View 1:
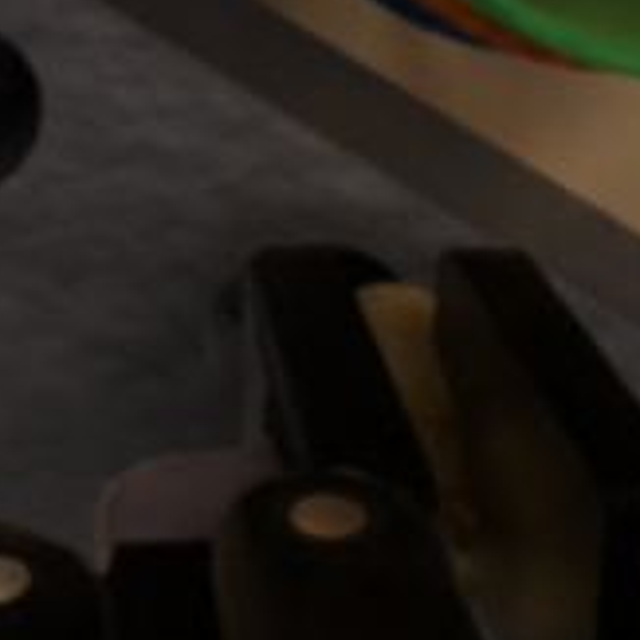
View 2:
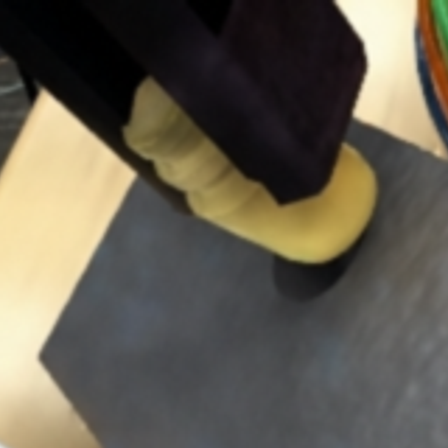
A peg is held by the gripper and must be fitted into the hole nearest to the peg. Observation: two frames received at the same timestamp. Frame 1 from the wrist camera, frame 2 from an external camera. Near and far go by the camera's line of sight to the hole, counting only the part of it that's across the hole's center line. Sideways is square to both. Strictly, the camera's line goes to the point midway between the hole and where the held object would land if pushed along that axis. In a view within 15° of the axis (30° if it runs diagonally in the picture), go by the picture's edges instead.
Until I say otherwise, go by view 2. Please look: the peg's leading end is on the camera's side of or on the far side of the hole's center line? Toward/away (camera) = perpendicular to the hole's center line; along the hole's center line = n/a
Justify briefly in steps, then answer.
View 2: leading end at [338, 213], hole at [319, 238]
View 1: leading end at [380, 343], hole at [308, 332]
Let g be the gap along the axis, d the offset away from view 2's camera, and s the offset downward in view 2
s ≈ -3.8 mm
In view 2 it looks -0.4 mm out along the axis: 0.8 g + 0.6 d + 0.01 s = -0.4
In view 1 it looks 1.1 mm out along the axis: 0.59 g - 0.5 d + 0.63 s = 1.1
Solving: g = 2.5 mm, d = -4.0 mm
Answer: Camera's side

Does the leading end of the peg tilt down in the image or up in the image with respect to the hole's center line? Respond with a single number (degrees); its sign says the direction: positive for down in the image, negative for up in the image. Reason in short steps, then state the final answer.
Leading end at [338, 213]
20 mm back along its center line: [212, 142]
If it were straight, that would be at [213, 135]
The difference has a component of 6.5 px down in the image
At about 9.49 px/mm, that's 6.5 / 9.49 = 0.7 mm
Its tail end leans asin(0.7 / 20) = 2° that way, so its leading end points up in the image
Answer: -2
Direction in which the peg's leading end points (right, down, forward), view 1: [0.13, -0.49, 0.86]
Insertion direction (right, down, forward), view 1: [0.14, -0.45, 0.88]
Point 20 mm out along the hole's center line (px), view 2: [198, 167]
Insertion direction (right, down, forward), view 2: [0.72, 0.28, 0.64]
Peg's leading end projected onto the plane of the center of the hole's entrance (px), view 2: [352, 221]
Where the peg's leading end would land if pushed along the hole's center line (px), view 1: [378, 324]
